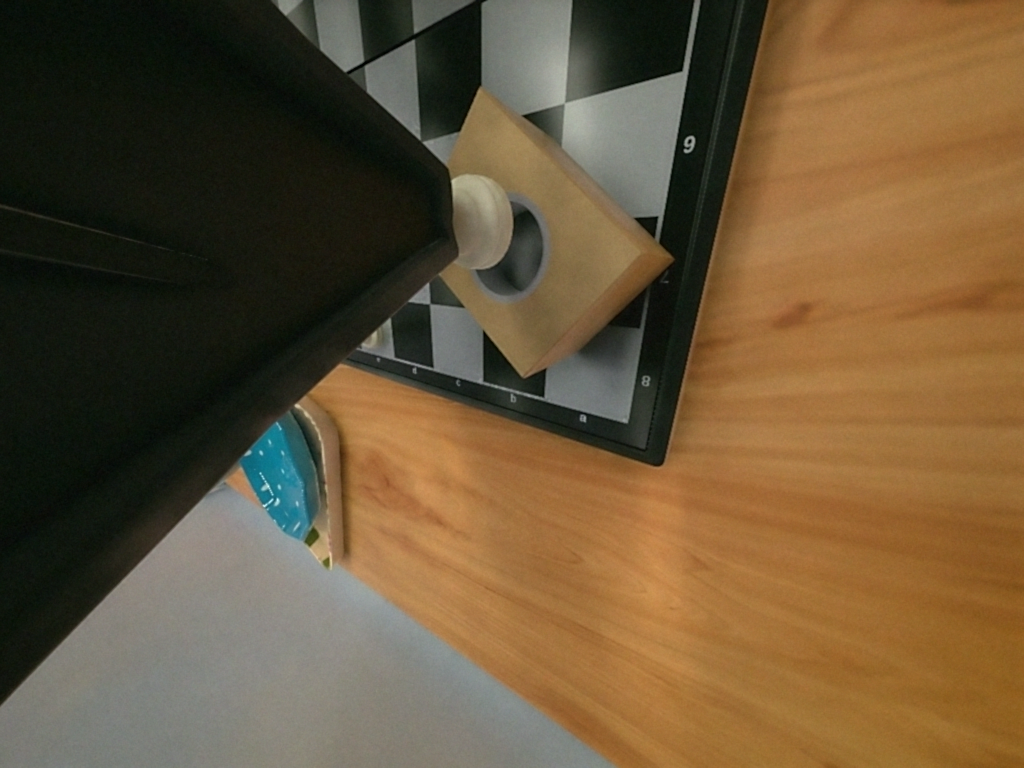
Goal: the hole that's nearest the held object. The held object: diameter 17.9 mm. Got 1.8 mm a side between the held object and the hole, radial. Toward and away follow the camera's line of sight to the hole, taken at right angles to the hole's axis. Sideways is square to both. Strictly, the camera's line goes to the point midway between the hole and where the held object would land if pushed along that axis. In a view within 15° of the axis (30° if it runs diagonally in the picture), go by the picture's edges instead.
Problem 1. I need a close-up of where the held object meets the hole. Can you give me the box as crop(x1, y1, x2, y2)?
crop(350, 80, 630, 360)
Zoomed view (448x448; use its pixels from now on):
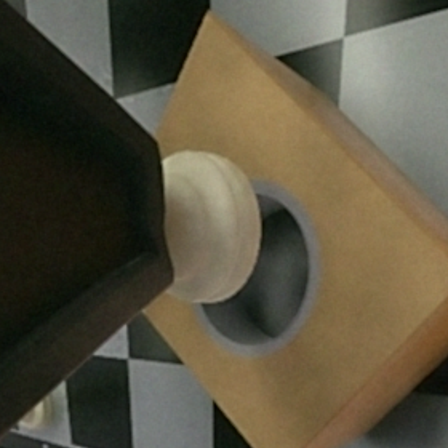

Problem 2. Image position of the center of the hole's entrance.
(248, 273)

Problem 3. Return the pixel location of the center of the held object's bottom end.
(210, 232)

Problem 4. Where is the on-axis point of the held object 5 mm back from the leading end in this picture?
(184, 230)

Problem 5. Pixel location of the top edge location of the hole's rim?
(257, 193)

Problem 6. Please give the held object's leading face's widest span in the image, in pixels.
146

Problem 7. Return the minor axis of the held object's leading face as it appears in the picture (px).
97

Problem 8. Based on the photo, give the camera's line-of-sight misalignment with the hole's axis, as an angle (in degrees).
36

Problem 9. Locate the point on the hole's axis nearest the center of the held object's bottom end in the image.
(212, 269)

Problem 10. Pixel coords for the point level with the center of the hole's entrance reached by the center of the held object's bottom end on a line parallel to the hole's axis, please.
(246, 239)

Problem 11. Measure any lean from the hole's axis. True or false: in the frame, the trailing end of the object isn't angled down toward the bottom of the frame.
False
